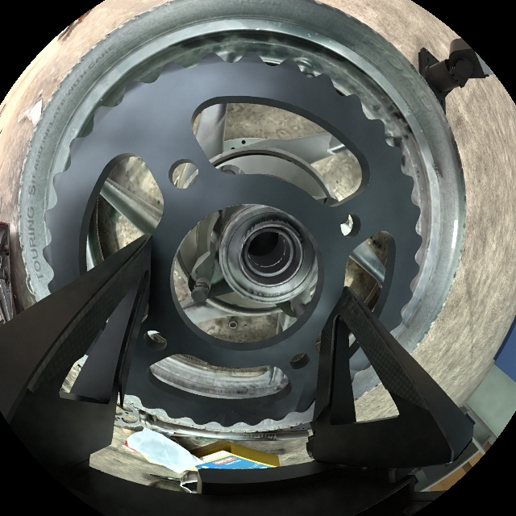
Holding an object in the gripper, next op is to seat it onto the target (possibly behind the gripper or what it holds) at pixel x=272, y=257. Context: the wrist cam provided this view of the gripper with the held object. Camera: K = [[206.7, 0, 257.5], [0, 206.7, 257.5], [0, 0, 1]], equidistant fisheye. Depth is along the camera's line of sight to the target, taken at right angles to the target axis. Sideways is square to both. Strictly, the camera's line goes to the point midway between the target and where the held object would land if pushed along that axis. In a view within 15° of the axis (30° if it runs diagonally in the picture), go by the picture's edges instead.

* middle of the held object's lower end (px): (248, 281)
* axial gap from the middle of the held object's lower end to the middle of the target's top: 26.8 mm
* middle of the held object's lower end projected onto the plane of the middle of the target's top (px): (245, 261)
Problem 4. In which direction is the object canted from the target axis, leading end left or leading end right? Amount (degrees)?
left, 5 degrees
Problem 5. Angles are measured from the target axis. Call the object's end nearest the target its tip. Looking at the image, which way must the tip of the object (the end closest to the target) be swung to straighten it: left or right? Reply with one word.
right
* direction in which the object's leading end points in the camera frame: [-0.18, -0.23, 0.96]
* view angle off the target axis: 18 degrees
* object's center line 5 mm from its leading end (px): (250, 285)
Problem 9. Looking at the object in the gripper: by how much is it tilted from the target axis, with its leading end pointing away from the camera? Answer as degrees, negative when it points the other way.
1
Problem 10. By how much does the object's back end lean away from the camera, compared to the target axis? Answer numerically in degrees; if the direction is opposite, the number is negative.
-1
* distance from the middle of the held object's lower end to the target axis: 14.0 mm
